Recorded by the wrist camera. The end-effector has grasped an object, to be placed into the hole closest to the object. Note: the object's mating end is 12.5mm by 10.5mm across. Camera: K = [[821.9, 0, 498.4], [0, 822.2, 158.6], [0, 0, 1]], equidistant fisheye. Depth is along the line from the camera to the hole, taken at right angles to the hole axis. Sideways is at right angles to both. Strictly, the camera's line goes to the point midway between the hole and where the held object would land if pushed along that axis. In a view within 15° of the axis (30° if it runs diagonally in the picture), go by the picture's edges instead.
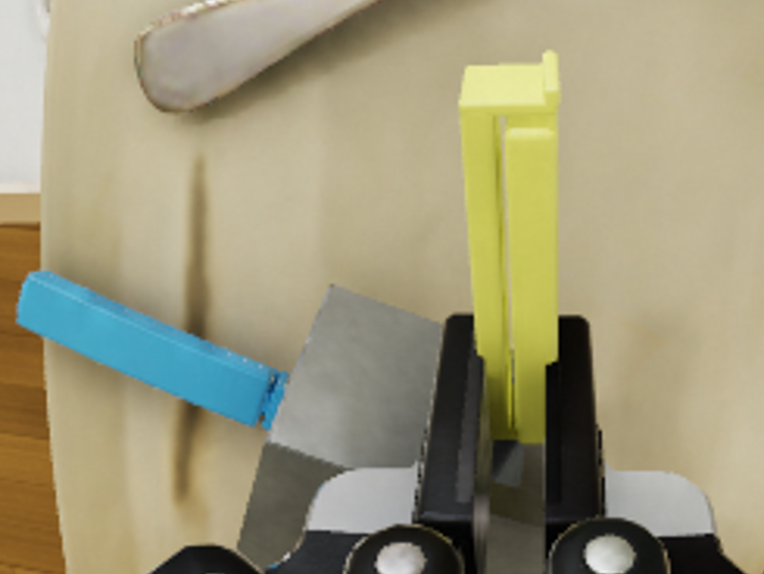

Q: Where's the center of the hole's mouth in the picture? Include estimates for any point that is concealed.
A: (489, 446)

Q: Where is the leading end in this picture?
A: (520, 420)

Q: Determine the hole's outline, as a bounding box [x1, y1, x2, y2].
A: [451, 412, 524, 487]

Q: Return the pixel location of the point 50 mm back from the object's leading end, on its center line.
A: (510, 117)

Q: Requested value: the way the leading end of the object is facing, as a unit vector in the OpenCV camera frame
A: [0.04, 0.87, 0.50]

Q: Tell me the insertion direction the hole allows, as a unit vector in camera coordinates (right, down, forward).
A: [-0.35, 0.81, 0.46]

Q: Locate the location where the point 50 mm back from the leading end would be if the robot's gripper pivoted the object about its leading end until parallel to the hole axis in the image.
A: (677, 141)

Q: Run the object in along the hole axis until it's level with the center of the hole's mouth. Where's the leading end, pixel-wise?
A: (498, 456)

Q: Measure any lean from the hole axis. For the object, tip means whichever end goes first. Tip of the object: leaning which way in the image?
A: Right

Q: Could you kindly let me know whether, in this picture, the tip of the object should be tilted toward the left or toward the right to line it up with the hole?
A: The tip should be tilted toward the left.

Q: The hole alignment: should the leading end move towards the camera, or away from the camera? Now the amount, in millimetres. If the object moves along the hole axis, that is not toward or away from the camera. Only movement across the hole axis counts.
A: away, 1 mm

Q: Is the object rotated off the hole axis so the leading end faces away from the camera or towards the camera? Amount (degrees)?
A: away, 9°
